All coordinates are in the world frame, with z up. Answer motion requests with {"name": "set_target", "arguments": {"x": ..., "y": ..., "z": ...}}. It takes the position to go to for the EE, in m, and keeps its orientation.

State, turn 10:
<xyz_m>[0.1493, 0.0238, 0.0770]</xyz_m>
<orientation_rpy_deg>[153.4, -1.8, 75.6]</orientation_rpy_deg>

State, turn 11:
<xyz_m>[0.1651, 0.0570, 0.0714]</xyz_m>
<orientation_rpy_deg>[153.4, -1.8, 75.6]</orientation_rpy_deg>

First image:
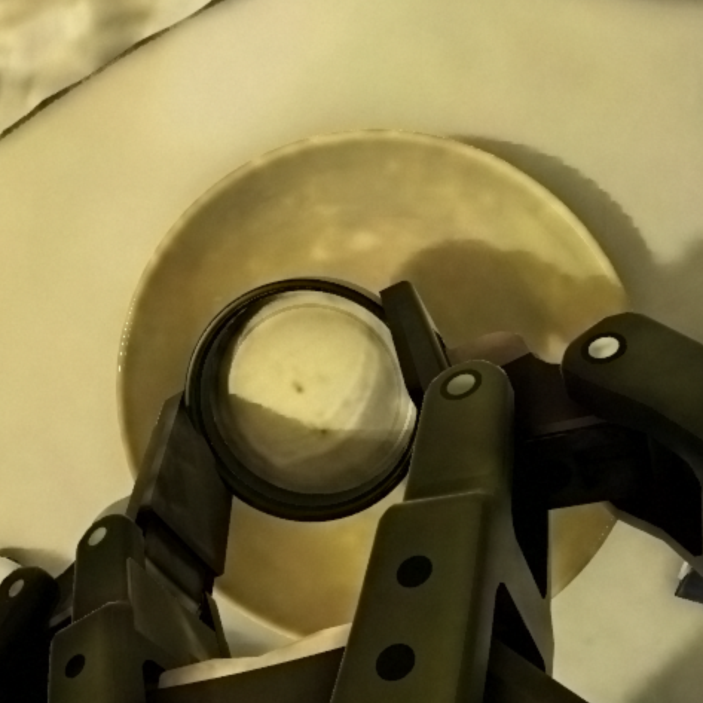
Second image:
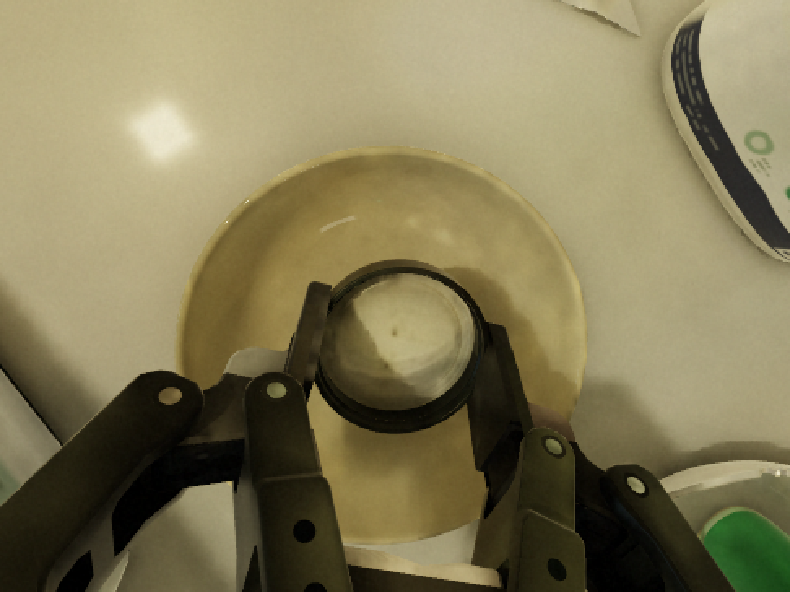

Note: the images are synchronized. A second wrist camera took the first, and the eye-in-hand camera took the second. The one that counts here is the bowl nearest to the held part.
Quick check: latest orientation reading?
[153.4, -1.8, 75.6]
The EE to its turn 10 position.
{"name": "set_target", "arguments": {"x": 0.1493, "y": 0.0238, "z": 0.0770}}
